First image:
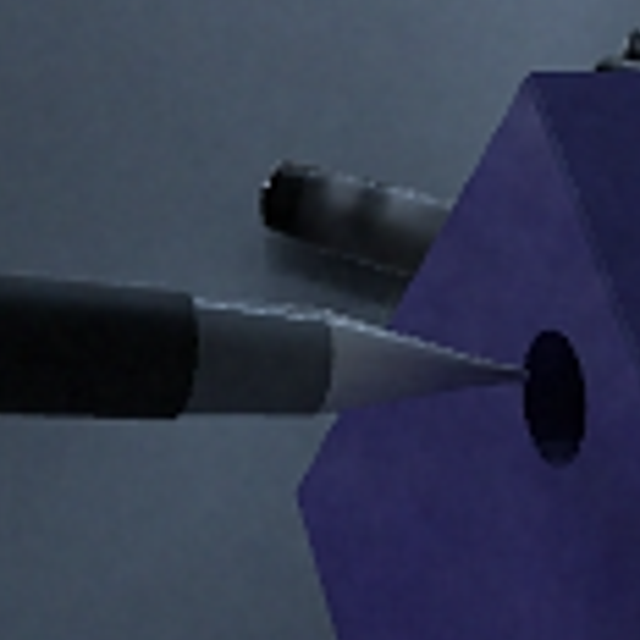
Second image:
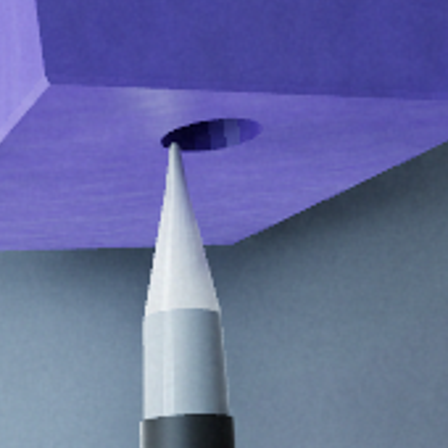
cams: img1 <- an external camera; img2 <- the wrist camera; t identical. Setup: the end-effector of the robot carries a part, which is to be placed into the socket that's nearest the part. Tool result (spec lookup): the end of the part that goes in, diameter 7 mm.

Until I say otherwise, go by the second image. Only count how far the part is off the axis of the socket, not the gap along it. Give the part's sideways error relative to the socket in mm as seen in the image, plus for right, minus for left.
-3.3 mm

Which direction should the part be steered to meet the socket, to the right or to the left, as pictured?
It should be steered to the right.

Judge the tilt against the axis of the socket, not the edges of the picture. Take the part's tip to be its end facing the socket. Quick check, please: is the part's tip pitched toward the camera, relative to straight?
No

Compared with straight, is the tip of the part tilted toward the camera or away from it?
The tip is tilted 6° away from the camera.

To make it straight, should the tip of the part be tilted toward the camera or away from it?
The tip should be tilted 6° toward the camera.

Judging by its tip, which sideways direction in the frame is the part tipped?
Right
